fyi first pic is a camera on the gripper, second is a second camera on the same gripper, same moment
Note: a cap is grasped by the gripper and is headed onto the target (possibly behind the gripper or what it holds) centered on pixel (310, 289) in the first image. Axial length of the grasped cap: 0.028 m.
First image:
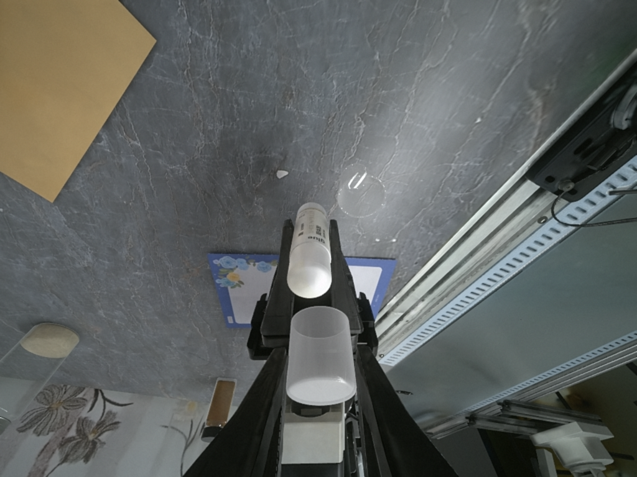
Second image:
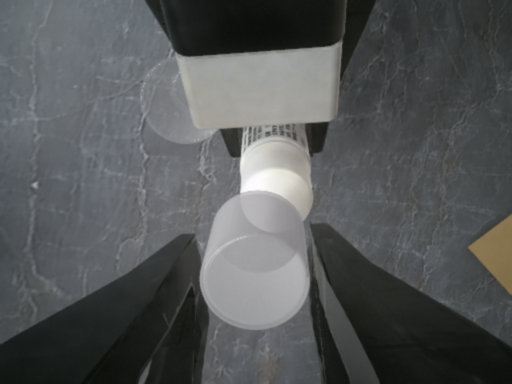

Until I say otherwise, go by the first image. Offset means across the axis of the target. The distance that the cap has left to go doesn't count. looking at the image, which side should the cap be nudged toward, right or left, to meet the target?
left

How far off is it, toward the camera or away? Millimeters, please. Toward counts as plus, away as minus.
+1.8 mm

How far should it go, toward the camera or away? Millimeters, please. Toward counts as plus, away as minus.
-1.8 mm
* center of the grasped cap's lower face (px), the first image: (319,323)
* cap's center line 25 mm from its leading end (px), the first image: (321,384)
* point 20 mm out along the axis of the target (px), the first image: (309,324)
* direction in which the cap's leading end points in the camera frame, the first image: [-0.01, -0.62, 0.78]
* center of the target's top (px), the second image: (274,199)
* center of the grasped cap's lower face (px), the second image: (258,233)
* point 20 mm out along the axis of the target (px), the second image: (274,225)
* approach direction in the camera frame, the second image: [0.04, -0.35, 0.94]
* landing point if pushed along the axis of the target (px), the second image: (260,205)
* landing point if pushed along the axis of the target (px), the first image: (319,287)
